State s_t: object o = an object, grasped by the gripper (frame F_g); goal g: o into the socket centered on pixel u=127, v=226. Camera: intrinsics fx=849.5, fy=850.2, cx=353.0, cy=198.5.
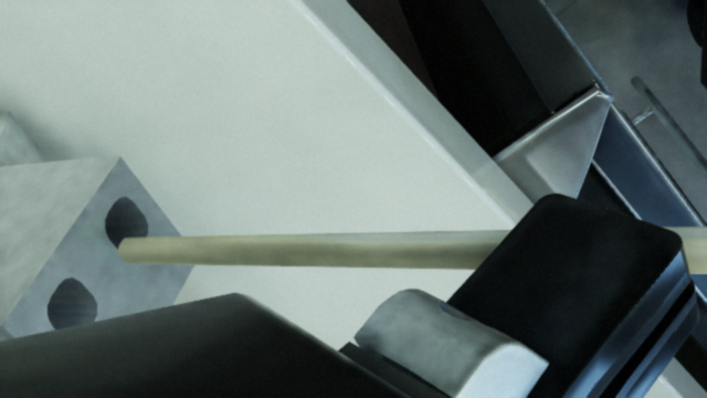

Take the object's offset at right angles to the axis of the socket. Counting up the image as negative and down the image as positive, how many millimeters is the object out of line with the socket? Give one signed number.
+4.8 mm
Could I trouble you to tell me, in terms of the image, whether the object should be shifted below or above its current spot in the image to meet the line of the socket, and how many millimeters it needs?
Above, 4.8 mm
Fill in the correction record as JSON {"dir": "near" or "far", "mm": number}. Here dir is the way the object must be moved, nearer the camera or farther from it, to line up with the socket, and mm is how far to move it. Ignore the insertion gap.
{"dir": "far", "mm": 6.3}
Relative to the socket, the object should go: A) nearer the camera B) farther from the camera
B
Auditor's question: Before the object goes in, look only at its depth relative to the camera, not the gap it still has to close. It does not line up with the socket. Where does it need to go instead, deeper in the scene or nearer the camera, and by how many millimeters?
Deeper in the scene, 6.3 mm
